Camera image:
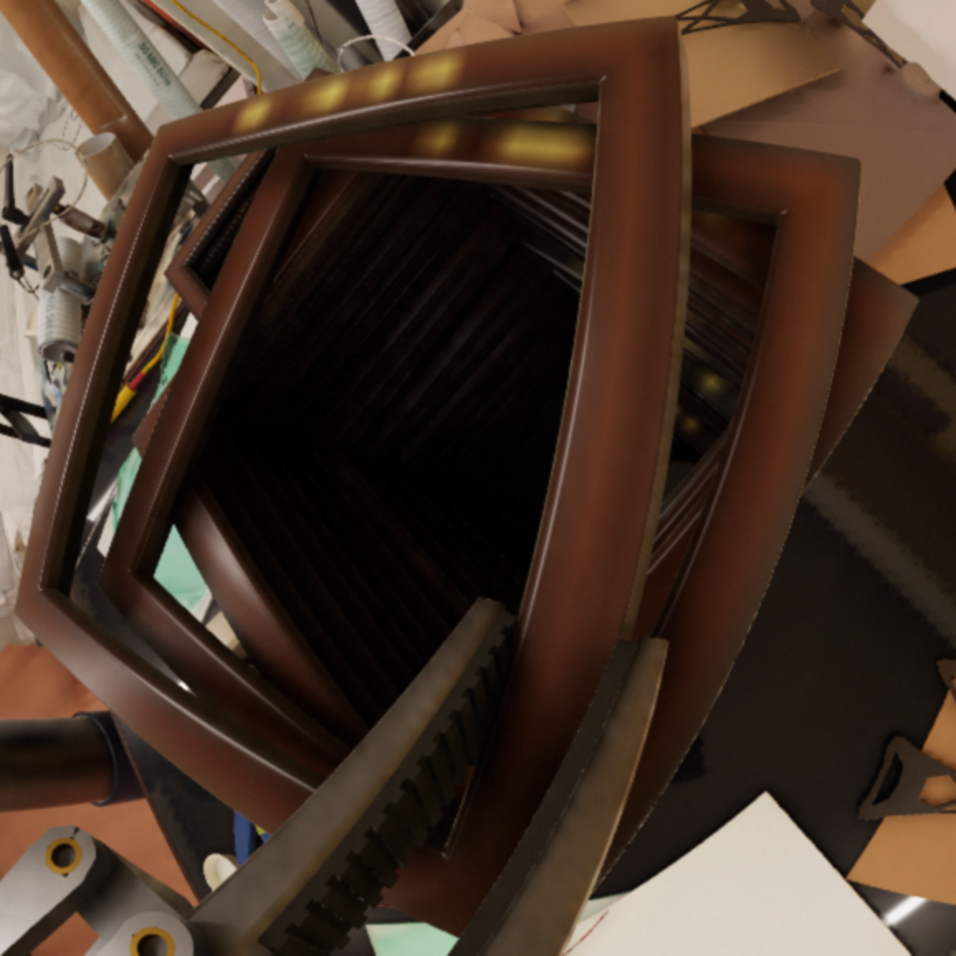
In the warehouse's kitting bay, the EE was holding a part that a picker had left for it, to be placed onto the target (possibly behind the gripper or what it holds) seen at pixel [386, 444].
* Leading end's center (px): (288, 412)
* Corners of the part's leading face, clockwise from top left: (187, 144), (688, 56), (528, 919), (49, 617)
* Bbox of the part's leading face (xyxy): [49, 56, 688, 919]
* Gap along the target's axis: 10.9 mm
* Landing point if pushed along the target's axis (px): (316, 421)
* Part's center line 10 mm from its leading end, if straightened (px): (260, 402)
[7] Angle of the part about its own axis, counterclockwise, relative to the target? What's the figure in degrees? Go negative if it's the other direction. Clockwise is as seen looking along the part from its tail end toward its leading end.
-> 10.8
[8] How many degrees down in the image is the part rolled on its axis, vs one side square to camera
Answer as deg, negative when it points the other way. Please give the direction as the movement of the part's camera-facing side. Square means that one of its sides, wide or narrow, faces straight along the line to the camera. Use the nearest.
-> -5.8
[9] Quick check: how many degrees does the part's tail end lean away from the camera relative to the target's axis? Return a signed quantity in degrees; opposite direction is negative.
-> -0.9
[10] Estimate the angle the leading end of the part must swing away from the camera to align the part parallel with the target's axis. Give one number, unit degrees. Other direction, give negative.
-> -0.9
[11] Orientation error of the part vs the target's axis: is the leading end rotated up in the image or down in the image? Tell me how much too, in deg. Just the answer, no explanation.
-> 0.2° up
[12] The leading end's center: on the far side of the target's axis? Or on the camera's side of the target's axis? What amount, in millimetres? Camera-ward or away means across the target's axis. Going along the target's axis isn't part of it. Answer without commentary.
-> 22.8 mm to the far side
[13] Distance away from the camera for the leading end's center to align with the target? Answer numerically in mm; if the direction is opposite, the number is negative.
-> -22.8
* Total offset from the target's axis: 22.8 mm
